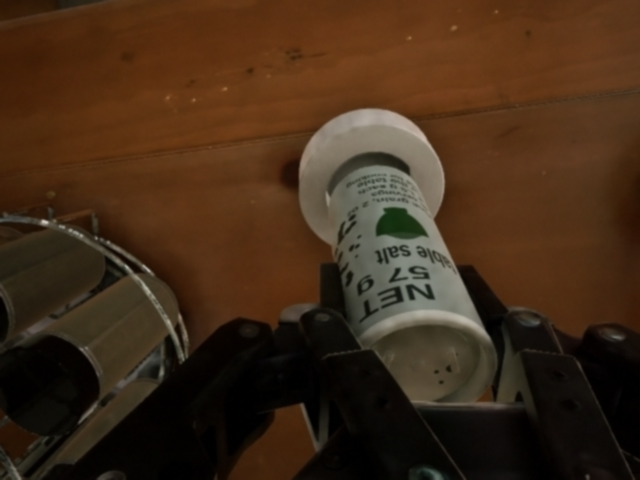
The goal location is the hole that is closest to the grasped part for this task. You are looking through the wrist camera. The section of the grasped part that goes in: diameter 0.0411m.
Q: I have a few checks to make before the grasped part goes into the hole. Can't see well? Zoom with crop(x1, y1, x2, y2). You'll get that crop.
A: crop(140, 20, 510, 390)
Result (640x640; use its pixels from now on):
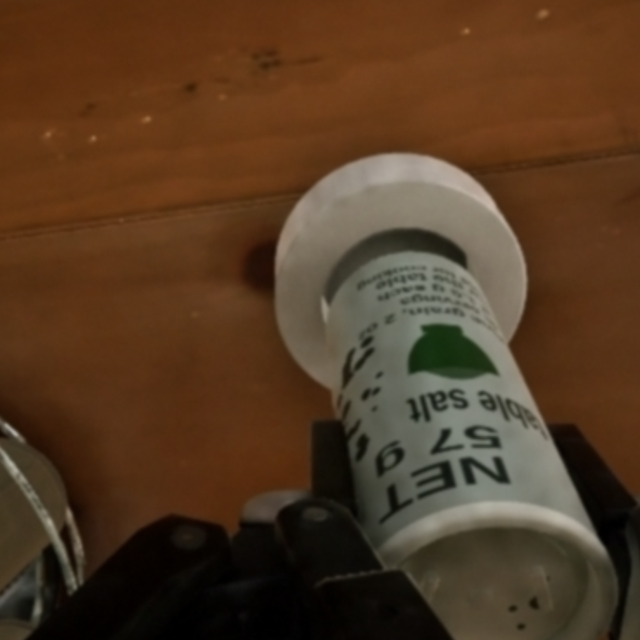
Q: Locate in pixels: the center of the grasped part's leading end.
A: (405, 324)
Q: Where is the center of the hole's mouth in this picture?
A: (400, 301)
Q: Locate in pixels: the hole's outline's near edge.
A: (381, 230)
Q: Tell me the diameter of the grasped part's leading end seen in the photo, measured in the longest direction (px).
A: 162 px
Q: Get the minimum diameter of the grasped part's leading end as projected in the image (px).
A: 139 px
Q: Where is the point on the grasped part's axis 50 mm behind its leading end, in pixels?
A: (436, 441)
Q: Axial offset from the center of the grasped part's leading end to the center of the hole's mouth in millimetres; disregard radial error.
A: 15.8 mm
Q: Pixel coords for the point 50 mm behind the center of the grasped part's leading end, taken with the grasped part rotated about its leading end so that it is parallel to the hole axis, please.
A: (437, 442)
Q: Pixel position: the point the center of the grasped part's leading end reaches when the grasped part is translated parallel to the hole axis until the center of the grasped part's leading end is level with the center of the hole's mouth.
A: (398, 296)
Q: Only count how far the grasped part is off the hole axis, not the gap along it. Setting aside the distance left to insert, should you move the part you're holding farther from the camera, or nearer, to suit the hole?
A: Farther
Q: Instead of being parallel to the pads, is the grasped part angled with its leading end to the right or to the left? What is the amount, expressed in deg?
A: left, 1°
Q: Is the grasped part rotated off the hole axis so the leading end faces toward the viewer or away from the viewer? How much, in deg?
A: 0°
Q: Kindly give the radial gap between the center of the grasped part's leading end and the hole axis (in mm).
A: 1.8 mm
